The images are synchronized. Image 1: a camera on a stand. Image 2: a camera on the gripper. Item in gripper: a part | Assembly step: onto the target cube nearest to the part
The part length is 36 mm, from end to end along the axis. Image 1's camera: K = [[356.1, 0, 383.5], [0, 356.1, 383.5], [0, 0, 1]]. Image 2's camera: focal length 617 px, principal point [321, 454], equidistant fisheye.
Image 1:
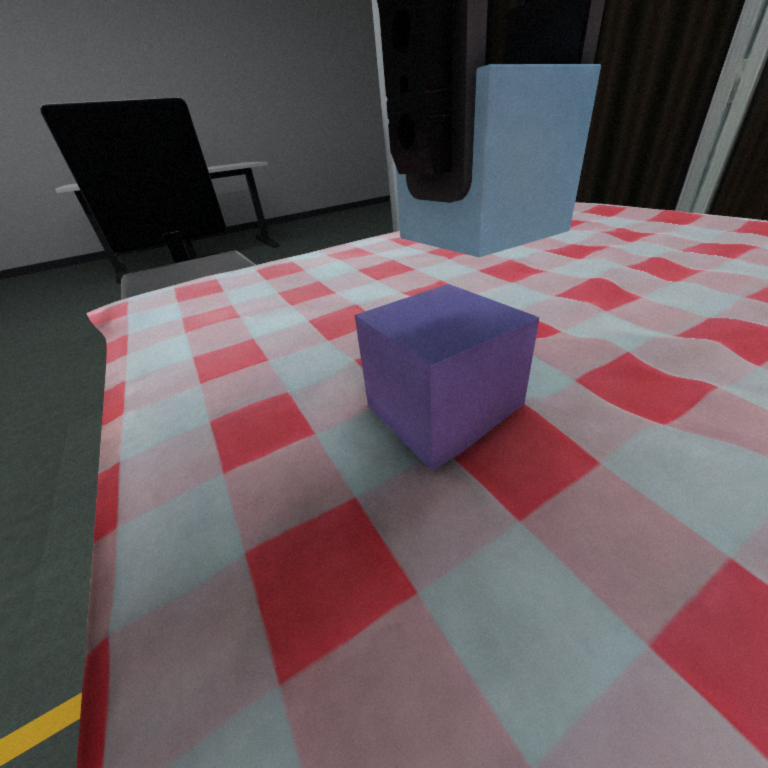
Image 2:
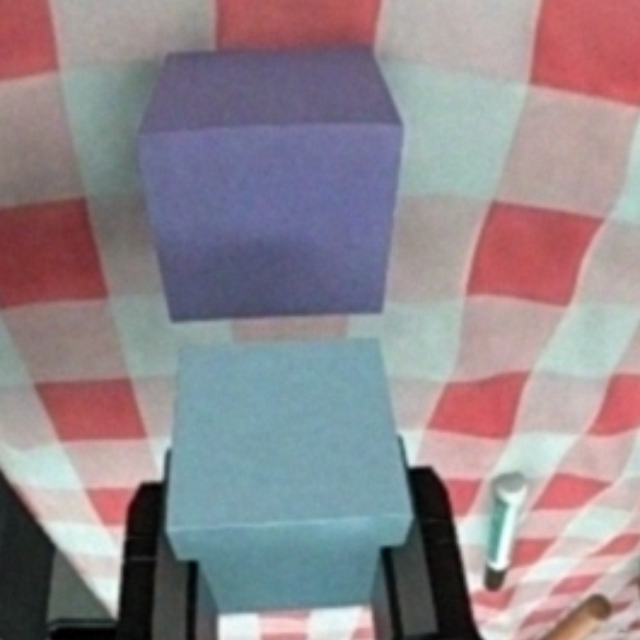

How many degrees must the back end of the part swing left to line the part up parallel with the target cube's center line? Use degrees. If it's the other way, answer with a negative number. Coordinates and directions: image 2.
1
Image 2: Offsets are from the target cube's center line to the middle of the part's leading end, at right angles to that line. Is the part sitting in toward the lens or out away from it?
out
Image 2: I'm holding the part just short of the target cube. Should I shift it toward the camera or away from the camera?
I should shift it toward the camera.
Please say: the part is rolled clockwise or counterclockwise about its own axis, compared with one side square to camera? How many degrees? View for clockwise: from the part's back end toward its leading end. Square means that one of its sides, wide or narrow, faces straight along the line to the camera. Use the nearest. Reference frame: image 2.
clockwise, 1°
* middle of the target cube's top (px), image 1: [441, 315]
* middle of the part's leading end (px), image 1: [480, 235]
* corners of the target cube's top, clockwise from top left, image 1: [352, 314], [449, 282], [541, 316], [429, 365]
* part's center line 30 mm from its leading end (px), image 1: [487, 109]
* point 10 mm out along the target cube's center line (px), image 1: [441, 290]
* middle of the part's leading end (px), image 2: [281, 404]
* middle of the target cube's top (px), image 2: [273, 233]
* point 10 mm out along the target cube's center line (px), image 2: [273, 262]
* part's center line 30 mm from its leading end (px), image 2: [290, 543]
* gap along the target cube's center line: 31.8 mm
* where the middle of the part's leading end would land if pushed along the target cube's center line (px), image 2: [277, 295]
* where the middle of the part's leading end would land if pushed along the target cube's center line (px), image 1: [474, 330]
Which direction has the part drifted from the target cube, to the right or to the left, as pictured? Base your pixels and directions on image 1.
It has drifted to the right.
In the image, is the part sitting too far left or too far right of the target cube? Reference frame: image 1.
Right
